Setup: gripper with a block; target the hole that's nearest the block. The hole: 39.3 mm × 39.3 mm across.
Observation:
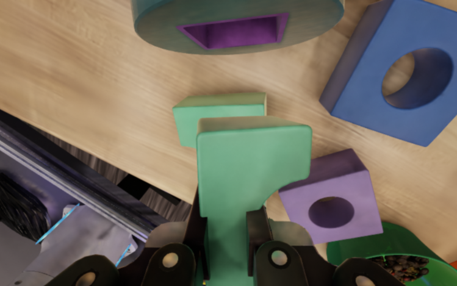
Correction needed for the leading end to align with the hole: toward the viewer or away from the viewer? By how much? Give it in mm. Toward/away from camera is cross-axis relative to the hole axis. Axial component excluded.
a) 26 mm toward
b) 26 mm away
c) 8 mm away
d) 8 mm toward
b

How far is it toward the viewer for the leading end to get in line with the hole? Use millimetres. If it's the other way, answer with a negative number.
-26
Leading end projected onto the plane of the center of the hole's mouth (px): (239, 14)

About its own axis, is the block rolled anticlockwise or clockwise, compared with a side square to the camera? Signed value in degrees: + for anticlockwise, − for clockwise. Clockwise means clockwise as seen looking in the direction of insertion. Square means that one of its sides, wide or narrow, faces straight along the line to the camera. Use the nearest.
-11
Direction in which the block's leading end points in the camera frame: [-0.03, -0.97, -0.23]
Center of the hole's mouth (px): (236, 35)
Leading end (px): (243, 119)
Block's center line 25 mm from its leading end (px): (244, 178)

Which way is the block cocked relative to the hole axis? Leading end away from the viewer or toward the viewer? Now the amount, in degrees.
0 degrees
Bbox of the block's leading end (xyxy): [194, 114, 313, 128]

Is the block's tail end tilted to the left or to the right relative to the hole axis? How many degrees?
1 degree left

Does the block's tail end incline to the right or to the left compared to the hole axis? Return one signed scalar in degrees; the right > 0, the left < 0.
-1

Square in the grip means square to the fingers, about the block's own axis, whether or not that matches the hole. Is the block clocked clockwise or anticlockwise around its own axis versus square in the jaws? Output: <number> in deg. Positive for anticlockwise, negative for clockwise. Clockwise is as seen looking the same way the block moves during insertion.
-9

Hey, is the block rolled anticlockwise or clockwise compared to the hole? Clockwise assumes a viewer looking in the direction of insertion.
Clockwise

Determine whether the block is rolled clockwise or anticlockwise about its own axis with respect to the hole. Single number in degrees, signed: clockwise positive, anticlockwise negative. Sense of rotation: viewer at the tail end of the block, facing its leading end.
17
